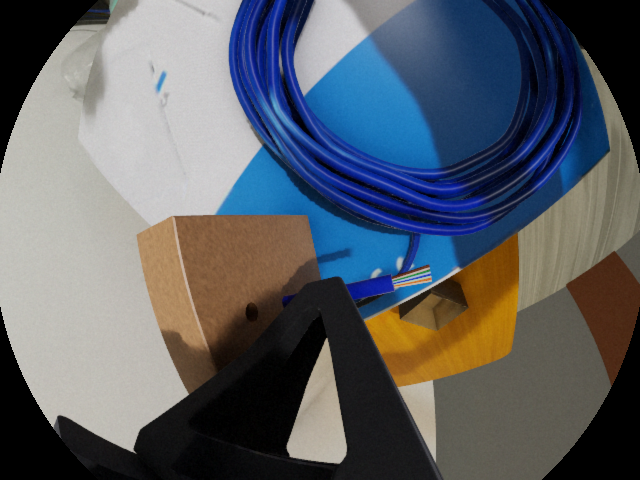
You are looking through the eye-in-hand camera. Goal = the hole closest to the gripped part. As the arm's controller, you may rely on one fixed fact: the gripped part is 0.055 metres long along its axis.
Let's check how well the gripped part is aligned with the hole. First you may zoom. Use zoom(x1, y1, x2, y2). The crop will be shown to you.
zoom(220, 260, 320, 360)
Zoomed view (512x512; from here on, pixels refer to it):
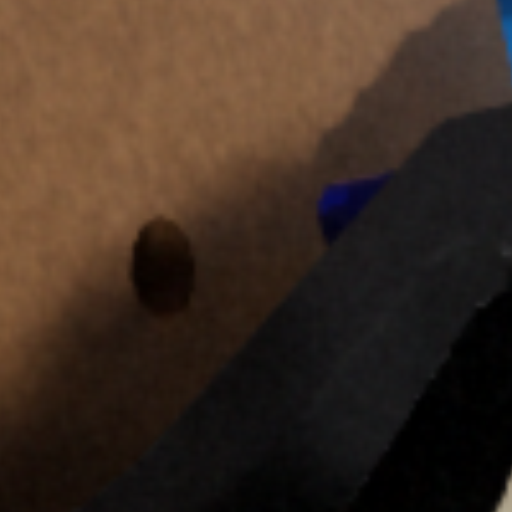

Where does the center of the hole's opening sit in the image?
(163, 268)

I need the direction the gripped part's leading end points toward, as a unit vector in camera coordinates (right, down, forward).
[-0.90, 0.26, 0.36]

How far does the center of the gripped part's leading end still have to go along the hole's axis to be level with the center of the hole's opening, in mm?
11.0 mm

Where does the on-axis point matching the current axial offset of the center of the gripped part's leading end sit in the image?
(284, 264)

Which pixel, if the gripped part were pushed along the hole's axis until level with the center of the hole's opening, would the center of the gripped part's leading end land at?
(225, 227)

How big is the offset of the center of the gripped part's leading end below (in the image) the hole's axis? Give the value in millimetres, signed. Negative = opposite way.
-3.0

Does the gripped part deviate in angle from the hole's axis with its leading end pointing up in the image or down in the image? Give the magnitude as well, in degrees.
3° down

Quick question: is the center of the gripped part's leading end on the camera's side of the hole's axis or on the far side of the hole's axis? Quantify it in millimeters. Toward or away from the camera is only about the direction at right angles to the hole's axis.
8.7 mm to the far side

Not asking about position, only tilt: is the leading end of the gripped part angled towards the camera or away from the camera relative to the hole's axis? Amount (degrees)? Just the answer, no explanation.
4° away

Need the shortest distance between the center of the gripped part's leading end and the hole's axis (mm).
9.2
